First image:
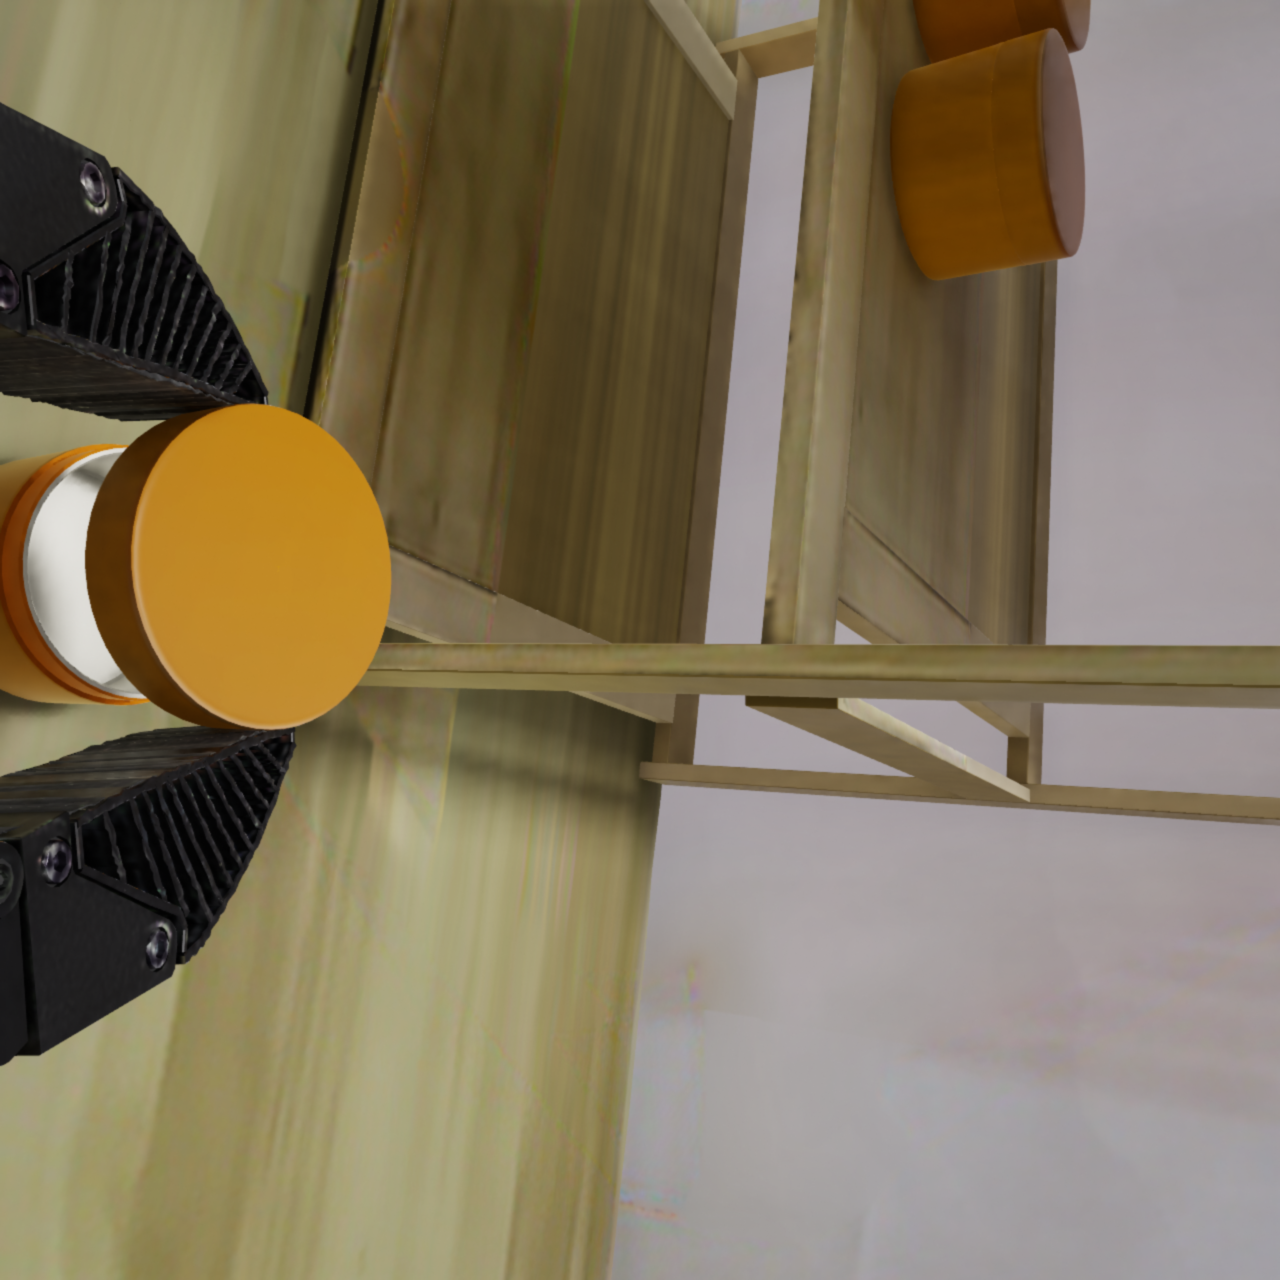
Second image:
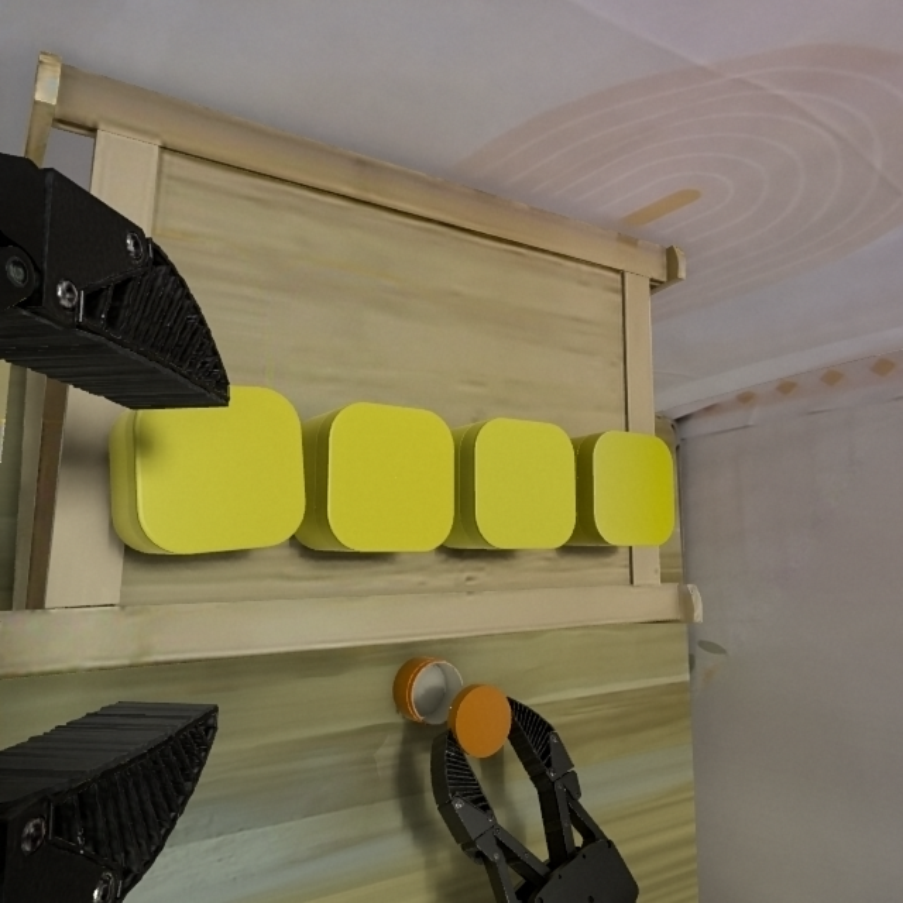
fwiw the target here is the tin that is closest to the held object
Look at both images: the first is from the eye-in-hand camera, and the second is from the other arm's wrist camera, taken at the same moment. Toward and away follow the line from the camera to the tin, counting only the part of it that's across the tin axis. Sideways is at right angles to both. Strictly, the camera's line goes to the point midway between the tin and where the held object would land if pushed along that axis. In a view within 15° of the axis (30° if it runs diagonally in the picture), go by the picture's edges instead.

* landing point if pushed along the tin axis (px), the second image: (444, 709)
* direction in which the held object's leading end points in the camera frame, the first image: [-0.86, 0.01, 0.52]
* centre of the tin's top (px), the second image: (438, 692)
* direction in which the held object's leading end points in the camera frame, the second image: [-0.56, 0.12, 0.82]
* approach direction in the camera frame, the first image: [-0.86, 0.02, 0.52]
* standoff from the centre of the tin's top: 44 mm
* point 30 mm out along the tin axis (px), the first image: (249, 564)
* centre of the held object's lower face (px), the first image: (232, 570)
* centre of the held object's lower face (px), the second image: (475, 718)
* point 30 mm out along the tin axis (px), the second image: (459, 698)
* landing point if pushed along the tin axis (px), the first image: (75, 583)
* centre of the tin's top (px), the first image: (146, 573)
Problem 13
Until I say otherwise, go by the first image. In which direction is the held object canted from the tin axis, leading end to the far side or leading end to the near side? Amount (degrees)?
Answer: 0.0 deg
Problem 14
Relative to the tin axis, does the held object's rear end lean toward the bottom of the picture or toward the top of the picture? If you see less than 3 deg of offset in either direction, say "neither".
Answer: neither
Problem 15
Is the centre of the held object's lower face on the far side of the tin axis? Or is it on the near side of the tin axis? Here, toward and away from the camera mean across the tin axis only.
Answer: near side
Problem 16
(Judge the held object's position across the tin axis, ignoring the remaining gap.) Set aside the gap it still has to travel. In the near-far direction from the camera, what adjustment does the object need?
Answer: Move it farther from the camera.
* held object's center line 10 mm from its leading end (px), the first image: (274, 568)
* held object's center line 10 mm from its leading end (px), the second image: (483, 721)
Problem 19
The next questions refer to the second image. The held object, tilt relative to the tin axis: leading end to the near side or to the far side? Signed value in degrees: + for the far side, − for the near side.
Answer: -0.4
